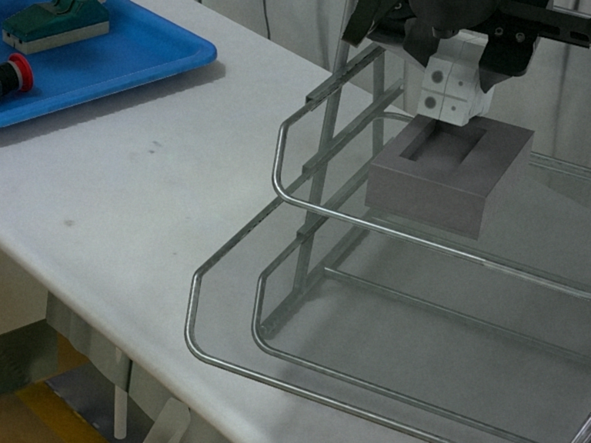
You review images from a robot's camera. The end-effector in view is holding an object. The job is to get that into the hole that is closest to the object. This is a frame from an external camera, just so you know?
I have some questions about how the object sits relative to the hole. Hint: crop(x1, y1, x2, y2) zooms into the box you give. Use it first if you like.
crop(350, 0, 590, 240)
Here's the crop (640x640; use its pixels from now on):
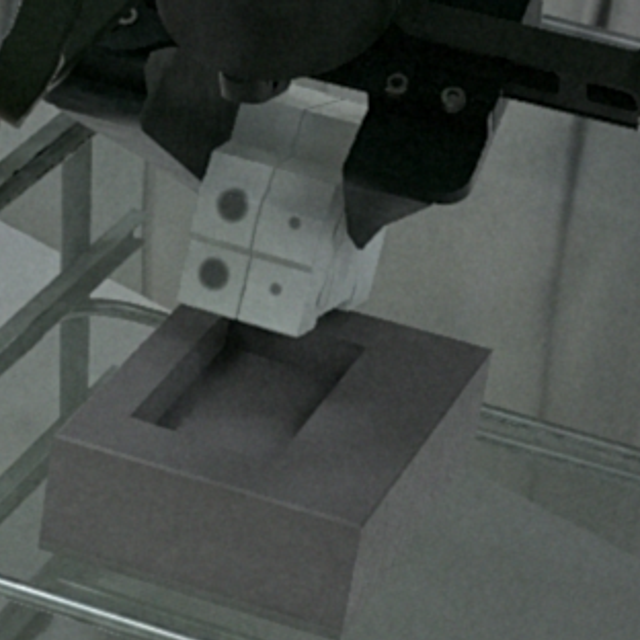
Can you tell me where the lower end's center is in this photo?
[274, 301]
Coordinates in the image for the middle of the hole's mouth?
[251, 380]
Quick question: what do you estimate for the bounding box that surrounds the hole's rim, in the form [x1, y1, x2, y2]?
[125, 304, 370, 463]
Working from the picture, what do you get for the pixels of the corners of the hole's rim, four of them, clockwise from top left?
[231, 304], [370, 343], [273, 463], [125, 419]
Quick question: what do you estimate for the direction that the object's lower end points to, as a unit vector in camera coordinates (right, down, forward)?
[-0.18, 0.93, 0.32]
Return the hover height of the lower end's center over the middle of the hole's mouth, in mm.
11 mm
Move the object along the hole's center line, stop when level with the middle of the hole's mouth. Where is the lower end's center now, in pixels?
[267, 339]
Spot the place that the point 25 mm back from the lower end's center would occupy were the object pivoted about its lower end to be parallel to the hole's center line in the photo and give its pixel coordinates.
[289, 210]
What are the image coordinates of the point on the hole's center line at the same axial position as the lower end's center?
[257, 341]
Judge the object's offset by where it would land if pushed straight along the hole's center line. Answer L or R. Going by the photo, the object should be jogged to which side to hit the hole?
L
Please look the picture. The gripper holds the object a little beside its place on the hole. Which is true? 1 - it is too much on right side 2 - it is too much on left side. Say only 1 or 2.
1
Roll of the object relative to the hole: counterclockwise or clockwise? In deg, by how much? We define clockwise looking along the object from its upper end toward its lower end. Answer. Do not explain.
0°
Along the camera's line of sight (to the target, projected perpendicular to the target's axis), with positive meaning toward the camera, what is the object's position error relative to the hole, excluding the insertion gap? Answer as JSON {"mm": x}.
{"mm": -24}
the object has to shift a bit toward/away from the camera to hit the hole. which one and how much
toward, 24 mm
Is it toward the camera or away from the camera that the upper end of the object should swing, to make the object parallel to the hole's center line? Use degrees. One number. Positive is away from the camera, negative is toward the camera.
-13
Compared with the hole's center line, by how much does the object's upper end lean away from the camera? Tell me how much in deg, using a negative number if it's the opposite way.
13
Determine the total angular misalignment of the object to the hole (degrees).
14°
